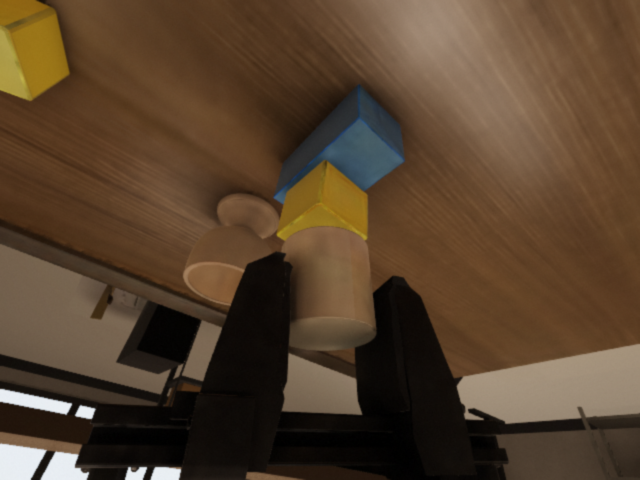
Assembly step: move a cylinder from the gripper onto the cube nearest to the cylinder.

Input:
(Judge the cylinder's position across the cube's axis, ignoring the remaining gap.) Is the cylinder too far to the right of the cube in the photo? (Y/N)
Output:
Y
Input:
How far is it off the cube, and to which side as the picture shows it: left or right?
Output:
2.0 mm to the right
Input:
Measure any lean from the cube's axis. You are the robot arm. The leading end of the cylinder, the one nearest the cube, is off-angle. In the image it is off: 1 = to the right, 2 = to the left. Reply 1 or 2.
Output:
2
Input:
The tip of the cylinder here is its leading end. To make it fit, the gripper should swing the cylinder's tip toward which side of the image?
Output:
Right
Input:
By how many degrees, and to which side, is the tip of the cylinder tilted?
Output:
6° to the left
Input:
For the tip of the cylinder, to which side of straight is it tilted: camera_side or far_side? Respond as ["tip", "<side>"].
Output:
["tip", "camera_side"]
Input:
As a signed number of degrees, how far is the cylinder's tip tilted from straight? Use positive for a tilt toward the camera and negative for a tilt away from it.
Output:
+5°
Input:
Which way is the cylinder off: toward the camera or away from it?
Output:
Toward the camera, 17.3 mm.
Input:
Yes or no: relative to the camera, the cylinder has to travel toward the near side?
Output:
No
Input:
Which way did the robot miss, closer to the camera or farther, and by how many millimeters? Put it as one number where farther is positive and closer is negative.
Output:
-17.3 mm
